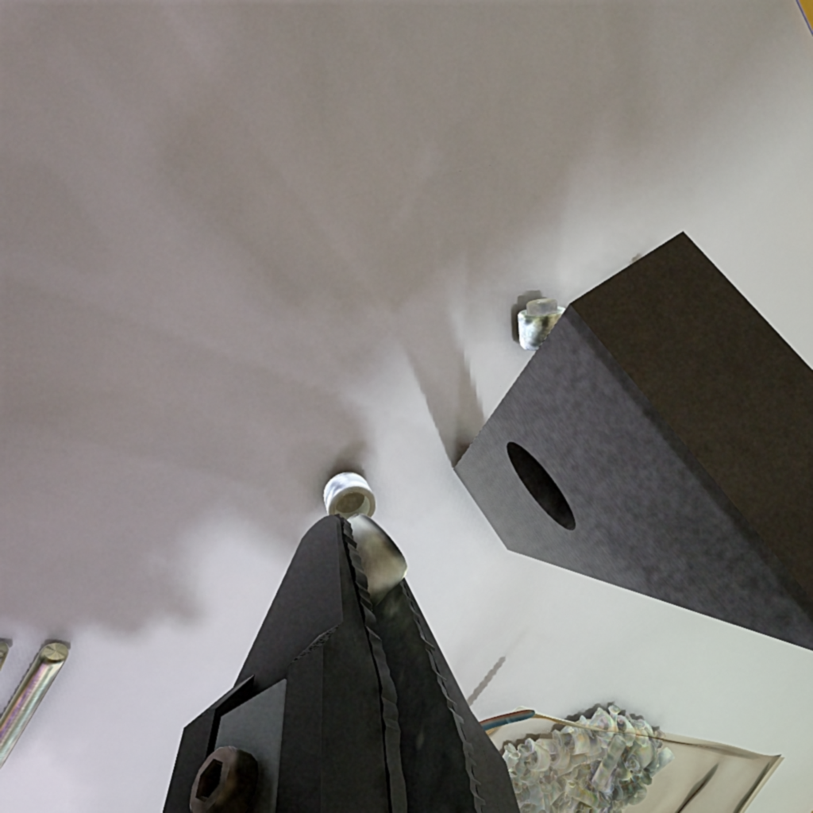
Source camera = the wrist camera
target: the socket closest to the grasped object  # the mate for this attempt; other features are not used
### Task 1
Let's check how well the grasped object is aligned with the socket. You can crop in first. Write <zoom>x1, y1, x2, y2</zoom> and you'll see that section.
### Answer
<zoom>320, 330, 620, 630</zoom>
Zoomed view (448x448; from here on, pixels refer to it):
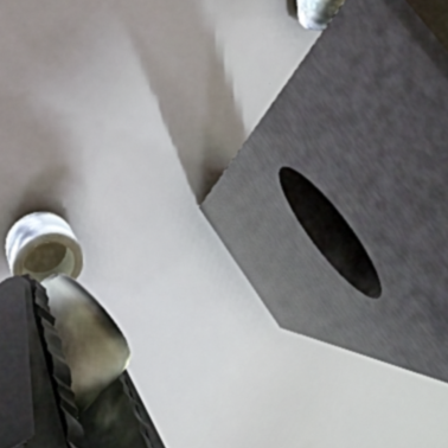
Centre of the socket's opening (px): (326, 231)
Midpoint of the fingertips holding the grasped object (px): (51, 310)
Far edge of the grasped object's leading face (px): (93, 318)
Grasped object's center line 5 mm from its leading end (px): (67, 338)
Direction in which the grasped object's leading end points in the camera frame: [0.73, -0.58, 0.36]
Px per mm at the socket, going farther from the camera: 2.3
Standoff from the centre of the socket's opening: 26.9 mm
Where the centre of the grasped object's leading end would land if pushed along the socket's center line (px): (272, 193)
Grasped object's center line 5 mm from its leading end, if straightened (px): (64, 333)
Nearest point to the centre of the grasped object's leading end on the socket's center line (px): (124, 370)
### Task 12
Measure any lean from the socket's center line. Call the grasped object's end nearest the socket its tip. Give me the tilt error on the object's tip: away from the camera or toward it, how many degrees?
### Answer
Away from the camera, 13°
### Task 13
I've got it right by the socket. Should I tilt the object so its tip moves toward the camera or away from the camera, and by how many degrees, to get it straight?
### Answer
Tip toward the camera, 13°
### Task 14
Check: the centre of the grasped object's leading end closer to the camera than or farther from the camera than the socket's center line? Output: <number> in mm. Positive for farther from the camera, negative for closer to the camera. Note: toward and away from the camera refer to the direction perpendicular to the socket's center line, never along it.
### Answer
11.2
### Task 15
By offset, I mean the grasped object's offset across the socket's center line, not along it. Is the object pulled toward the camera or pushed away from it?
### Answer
pushed
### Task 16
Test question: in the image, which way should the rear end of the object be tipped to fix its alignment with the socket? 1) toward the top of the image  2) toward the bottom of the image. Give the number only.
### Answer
1
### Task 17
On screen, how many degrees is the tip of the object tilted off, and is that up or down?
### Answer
9°, up
